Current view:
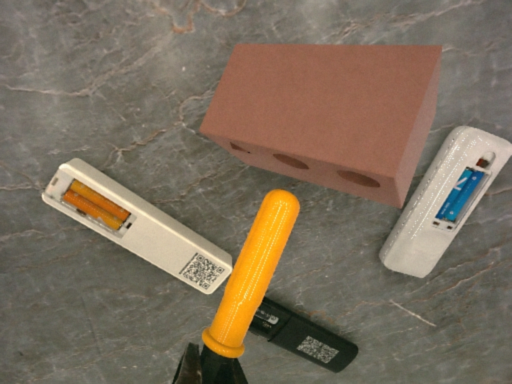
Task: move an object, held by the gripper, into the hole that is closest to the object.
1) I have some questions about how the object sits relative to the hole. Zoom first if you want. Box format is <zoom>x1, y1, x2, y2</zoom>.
<zoom>170, 130, 410, 370</zoom>
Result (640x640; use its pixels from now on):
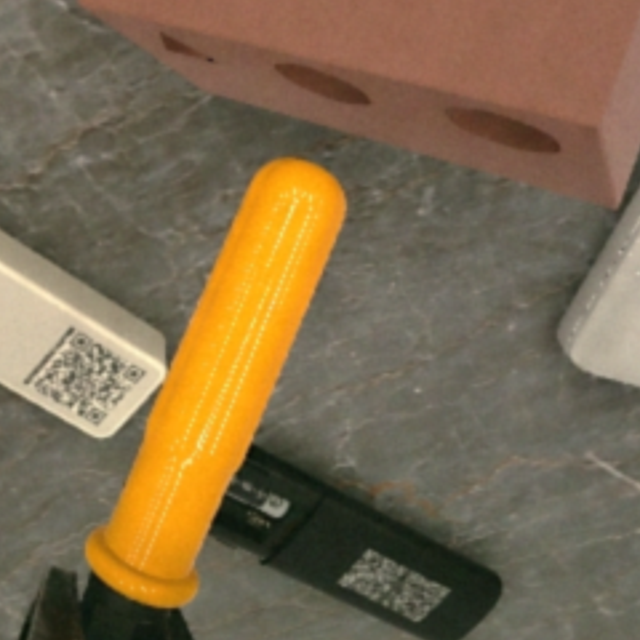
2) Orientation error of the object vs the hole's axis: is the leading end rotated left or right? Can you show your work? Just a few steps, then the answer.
Leading end at [312, 164]
50 mm back along its center line: [194, 440]
If it were straight, that would be at [202, 442]
The difference has a component of 8.5 px left
At about 6.07 px/mm, that's 8.5 / 6.07 = 1.4 mm
Its tail end leans asin(1.4 / 50) = 2° that way, so its leading end points right
Answer: right
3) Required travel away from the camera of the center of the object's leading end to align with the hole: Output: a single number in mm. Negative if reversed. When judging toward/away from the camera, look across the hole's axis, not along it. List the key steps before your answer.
Leading end at [312, 164], hole at [322, 84]
Gap along the axis ≈ 14.0 mm
Pushed straight in, it lands at [342, 89]
Its miss has a component of 2.8 px towards the camera
Scale that way ≈ 1.28 px/mm
Offset = 2.8 / 1.28 = 2.2 mm
Answer: 2.2
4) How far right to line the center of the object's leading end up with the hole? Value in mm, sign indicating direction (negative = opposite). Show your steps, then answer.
Leading end at [312, 164], hole at [322, 84]
Gap along the axis ≈ 14.0 mm
Pushed straight in, it lands at [342, 89]
Its miss has a component of 20.3 px right
Scale that way ≈ 5.76 px/mm
Offset = 20.3 / 5.76 = 3.5 mm
Answer: -3.5
